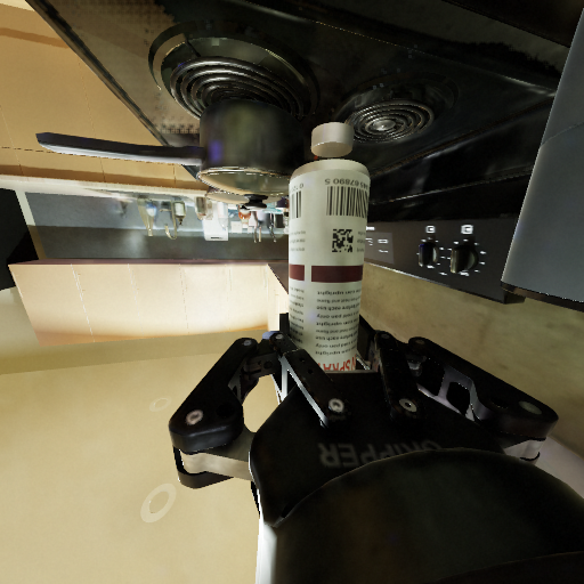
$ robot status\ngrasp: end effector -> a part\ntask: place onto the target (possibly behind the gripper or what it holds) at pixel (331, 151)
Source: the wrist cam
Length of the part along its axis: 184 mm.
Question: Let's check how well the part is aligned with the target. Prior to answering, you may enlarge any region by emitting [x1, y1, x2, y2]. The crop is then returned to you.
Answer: [210, 120, 450, 360]
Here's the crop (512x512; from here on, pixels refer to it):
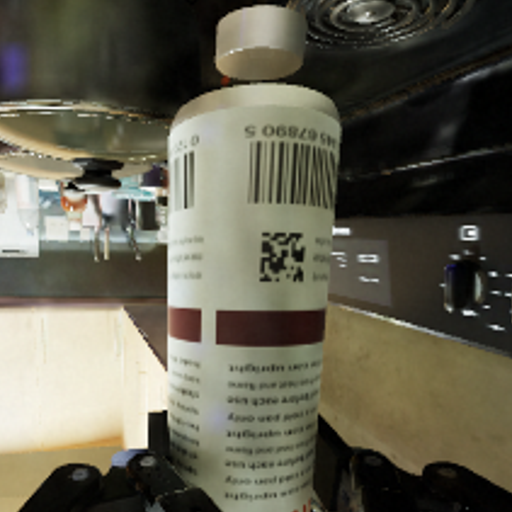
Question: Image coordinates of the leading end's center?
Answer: (253, 118)
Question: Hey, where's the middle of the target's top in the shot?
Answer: (258, 66)
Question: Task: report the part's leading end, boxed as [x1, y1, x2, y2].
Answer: [174, 81, 338, 144]
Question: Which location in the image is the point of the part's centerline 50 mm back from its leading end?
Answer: (246, 279)
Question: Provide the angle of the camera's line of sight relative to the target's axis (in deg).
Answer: 72°
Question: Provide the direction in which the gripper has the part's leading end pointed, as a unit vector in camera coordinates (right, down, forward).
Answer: [0.01, -0.98, -0.20]
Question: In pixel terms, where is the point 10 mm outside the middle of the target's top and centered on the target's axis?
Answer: (255, 104)
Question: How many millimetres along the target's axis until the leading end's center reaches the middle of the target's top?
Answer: 13.2 mm
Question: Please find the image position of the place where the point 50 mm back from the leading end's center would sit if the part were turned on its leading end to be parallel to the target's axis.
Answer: (240, 279)
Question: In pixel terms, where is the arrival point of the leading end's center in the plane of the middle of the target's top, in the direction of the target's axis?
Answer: (257, 69)
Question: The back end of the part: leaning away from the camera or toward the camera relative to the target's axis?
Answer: Toward
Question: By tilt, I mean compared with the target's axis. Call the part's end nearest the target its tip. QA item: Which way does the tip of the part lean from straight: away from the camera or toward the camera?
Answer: The tip leans 6° away from the camera.
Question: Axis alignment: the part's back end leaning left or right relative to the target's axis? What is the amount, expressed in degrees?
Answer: Right, 2°
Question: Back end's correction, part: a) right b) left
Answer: b
